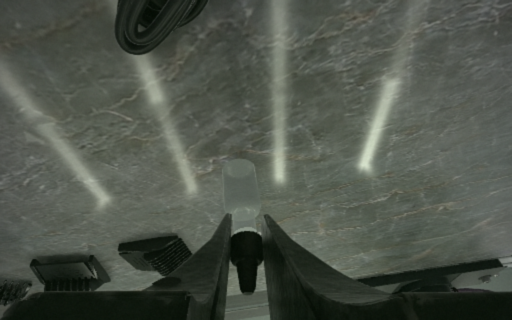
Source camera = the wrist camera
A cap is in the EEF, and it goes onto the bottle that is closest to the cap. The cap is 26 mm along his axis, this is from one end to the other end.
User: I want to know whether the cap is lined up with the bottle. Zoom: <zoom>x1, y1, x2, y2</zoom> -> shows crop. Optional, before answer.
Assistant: <zoom>180, 190, 290, 300</zoom>
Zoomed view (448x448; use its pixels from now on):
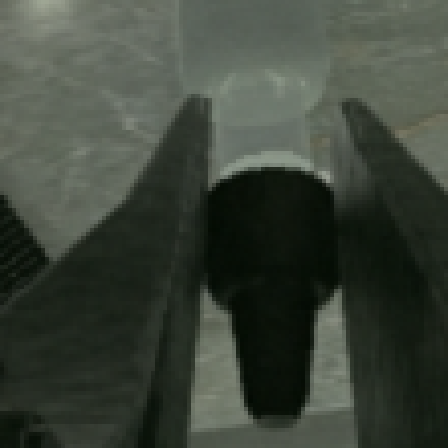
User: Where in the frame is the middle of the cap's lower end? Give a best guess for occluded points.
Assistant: [270, 197]
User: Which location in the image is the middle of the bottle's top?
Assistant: [266, 174]
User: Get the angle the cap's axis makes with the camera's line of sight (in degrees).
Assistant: 63 degrees
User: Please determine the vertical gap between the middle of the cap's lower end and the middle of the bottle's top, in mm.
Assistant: 5.4 mm
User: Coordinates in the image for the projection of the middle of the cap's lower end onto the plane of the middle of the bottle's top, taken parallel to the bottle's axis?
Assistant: [265, 156]
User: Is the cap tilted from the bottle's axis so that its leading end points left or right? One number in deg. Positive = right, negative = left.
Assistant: 4
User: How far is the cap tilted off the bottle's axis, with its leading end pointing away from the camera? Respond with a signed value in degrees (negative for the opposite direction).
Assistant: 1
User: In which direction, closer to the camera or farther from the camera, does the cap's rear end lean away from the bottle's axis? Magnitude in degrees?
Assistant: Closer, 1 degree
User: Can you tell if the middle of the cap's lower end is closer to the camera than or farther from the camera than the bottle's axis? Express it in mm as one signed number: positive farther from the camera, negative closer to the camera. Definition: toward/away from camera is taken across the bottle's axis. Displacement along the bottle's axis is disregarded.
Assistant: -4.7
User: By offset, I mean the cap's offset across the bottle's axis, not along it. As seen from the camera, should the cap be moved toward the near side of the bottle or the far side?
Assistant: far
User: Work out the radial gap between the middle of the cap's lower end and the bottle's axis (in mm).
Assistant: 4.7 mm
